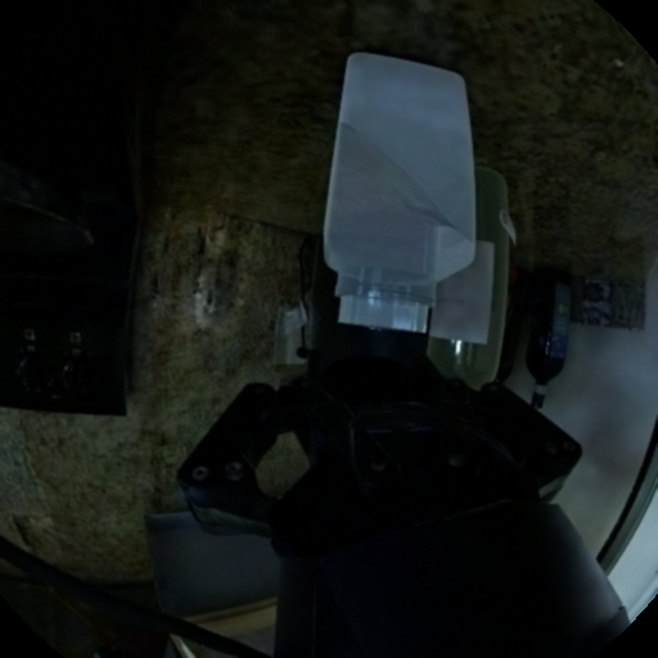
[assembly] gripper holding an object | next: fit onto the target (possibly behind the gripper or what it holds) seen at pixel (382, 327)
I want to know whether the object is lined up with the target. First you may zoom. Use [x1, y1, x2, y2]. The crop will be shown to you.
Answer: [310, 260, 480, 430]
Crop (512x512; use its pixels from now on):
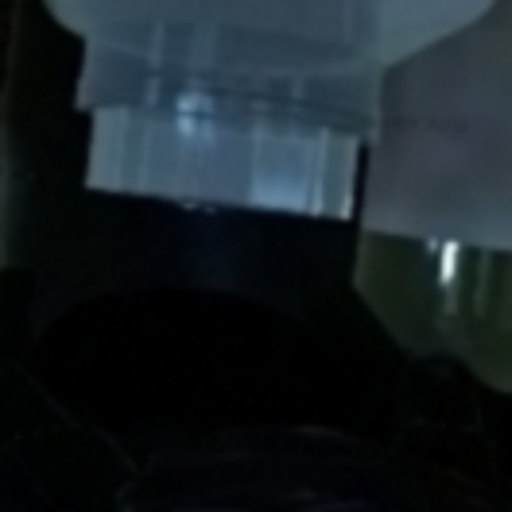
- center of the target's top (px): [218, 202]
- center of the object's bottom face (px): [188, 360]
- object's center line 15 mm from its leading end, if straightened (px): [176, 440]
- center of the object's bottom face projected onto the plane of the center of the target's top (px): [208, 202]
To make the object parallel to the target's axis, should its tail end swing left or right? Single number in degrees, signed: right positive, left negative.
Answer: -1
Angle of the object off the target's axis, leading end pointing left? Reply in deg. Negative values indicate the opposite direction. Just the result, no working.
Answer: 1
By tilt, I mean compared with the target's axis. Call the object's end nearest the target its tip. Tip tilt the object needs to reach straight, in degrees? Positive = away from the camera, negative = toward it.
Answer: +22°
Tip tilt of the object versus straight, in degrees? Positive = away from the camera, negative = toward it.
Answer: -22°
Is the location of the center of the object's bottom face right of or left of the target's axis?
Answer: left
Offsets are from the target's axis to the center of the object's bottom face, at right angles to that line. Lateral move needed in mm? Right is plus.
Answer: 1.7 mm
